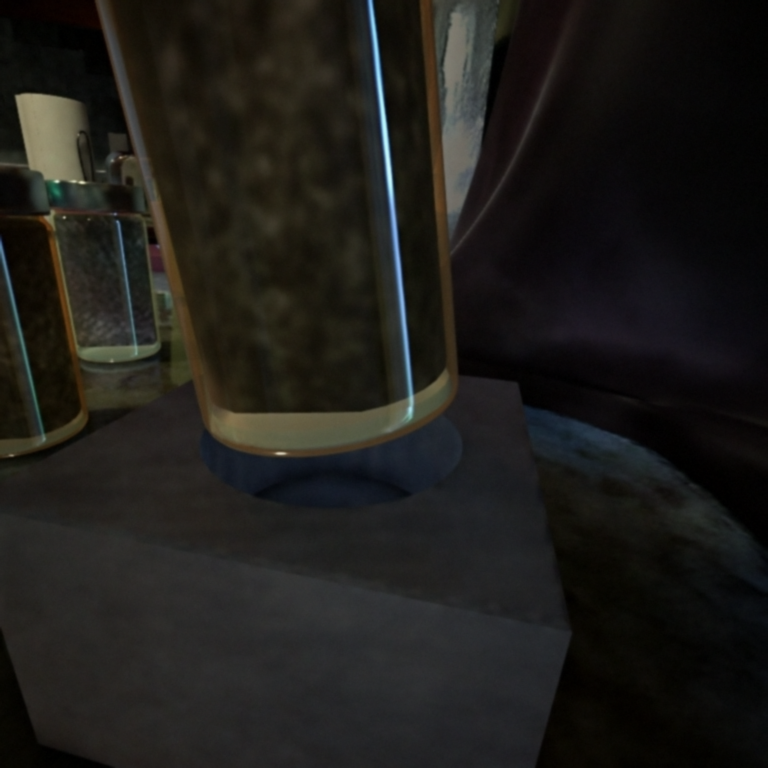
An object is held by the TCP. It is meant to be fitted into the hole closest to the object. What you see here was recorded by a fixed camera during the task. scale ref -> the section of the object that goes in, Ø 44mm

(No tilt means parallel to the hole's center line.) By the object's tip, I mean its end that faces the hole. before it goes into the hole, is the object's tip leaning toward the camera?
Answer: yes
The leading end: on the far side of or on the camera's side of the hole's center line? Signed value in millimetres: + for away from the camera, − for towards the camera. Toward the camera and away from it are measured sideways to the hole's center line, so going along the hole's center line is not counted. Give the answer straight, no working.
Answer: 0
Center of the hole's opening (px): (335, 430)
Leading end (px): (336, 406)
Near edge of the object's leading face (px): (333, 460)
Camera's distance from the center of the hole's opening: 8.3 cm
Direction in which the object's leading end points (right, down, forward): [0.12, 0.95, 0.30]
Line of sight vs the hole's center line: 63.4 degrees
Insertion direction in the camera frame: [-0.06, 0.94, 0.35]
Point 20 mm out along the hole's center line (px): (337, 323)
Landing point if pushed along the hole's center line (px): (335, 430)
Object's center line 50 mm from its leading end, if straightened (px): (343, 81)
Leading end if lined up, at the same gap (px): (335, 406)
